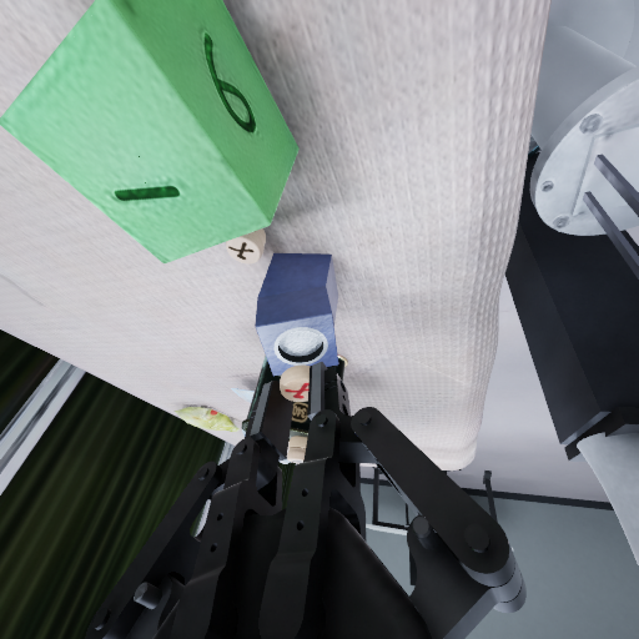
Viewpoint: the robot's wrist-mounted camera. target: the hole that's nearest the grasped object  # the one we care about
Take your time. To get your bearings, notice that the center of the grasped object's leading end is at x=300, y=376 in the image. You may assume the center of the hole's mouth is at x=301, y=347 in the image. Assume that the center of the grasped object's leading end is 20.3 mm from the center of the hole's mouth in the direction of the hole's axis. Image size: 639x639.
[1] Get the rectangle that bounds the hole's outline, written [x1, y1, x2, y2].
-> [278, 330, 323, 362]
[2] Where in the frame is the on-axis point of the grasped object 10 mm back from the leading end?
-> x=302, y=391
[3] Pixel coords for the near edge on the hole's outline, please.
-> x=299, y=330
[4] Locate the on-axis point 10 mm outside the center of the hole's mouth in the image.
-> x=302, y=359
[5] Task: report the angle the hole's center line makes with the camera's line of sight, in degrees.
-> 45
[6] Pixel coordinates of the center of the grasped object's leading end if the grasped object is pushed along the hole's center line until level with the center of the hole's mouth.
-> x=299, y=351
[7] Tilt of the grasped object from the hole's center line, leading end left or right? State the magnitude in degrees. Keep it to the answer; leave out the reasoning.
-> 0 degrees
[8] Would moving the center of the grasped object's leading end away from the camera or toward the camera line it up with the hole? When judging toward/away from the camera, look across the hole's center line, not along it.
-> toward
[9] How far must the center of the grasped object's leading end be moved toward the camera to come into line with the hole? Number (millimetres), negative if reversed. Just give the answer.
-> +3
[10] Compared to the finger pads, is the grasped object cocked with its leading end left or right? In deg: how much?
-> 0 degrees
